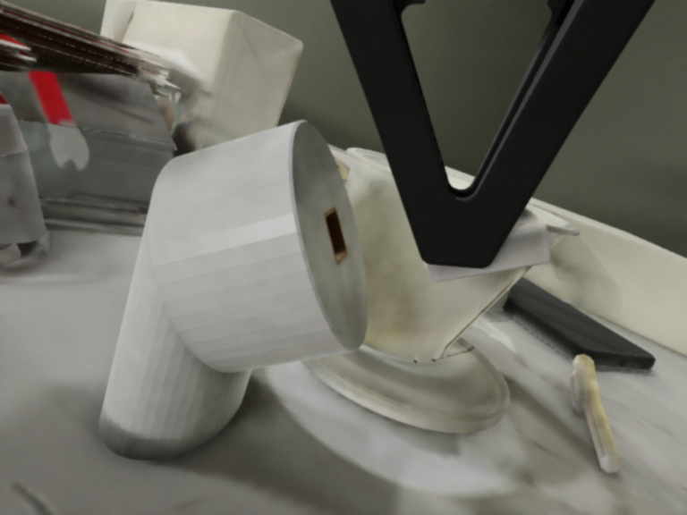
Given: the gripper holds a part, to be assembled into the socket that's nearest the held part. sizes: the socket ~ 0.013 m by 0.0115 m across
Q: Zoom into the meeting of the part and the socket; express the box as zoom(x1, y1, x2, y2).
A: zoom(280, 140, 580, 440)
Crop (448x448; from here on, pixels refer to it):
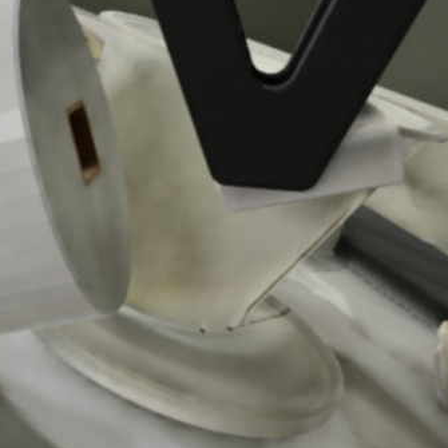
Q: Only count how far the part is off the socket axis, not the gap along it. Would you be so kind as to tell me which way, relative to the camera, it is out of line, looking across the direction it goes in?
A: Toward the camera
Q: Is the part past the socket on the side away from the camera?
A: No
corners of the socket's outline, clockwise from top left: (67,114), (83,104), (99,165), (85,181)
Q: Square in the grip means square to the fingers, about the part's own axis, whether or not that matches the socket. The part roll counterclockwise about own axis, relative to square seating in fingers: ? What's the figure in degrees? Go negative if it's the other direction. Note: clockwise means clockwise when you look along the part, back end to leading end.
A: 11
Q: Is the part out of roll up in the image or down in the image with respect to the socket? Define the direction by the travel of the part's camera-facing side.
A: down
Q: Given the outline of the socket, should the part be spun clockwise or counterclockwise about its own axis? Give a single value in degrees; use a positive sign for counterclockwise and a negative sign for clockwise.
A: -13
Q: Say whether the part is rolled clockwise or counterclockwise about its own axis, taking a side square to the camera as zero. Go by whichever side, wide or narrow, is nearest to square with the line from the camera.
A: counterclockwise
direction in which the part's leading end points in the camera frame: [-0.95, 0.21, 0.22]
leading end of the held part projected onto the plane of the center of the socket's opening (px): (88,200)
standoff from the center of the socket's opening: 20.3 mm
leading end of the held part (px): (211,174)
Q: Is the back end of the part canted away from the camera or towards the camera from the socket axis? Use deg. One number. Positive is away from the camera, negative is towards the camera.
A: 0
